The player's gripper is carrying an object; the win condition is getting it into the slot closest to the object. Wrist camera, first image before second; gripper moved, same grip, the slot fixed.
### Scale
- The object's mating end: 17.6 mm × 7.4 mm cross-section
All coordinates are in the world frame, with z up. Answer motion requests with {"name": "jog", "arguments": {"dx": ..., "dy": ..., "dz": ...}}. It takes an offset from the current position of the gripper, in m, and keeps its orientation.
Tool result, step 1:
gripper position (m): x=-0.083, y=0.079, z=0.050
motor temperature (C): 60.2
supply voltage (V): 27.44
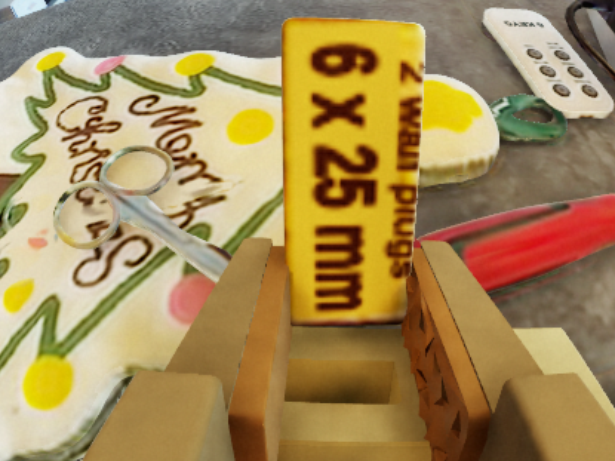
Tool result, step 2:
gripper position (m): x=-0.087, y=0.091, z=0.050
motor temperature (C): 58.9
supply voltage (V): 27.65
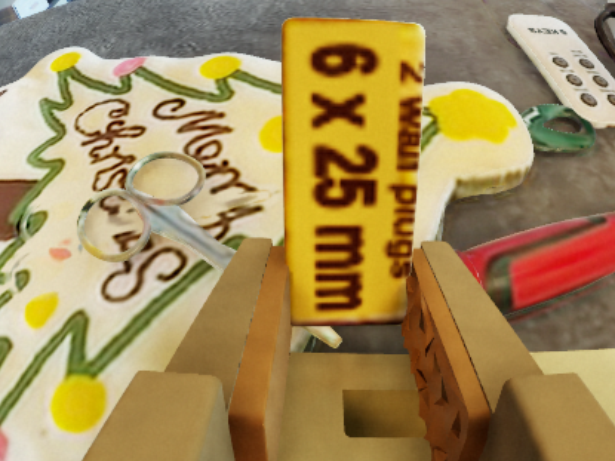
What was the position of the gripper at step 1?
x=-0.083, y=0.079, z=0.050
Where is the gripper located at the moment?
x=-0.087, y=0.091, z=0.050
